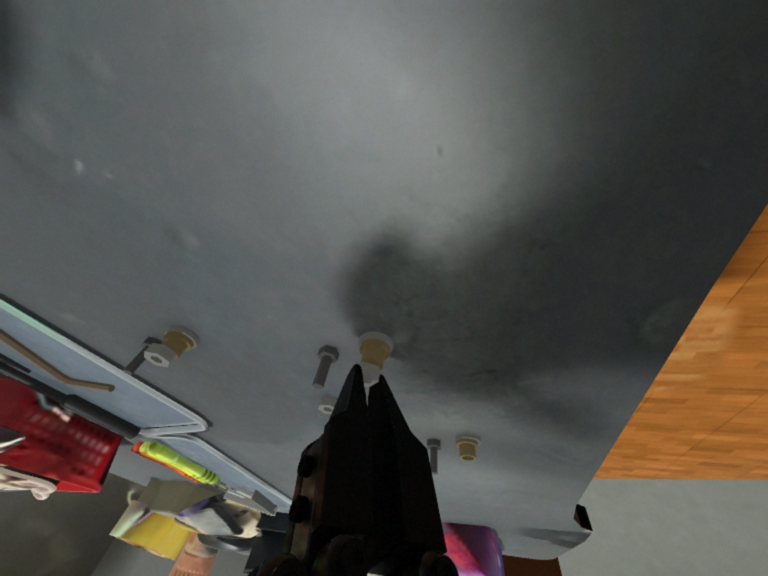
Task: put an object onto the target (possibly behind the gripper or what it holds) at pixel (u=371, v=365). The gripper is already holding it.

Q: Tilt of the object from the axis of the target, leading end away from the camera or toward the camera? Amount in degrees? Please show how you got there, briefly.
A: If it were straight, the object would be seen about 58° from end-on
It's seen about 64° from end-on
Its back end leans 64 - 58 = 6° away from the camera, so its leading end points toward the camera
So: toward, 6 degrees

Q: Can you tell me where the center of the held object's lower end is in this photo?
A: [367, 369]

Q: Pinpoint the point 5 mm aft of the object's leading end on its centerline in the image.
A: [365, 380]

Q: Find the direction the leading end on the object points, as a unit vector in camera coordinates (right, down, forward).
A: [0.14, -0.72, 0.68]

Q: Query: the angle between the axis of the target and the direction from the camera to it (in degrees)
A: 57 degrees

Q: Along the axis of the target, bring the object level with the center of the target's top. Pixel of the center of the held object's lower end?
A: [368, 364]

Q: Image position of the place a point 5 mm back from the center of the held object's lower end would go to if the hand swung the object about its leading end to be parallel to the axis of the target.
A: [365, 379]
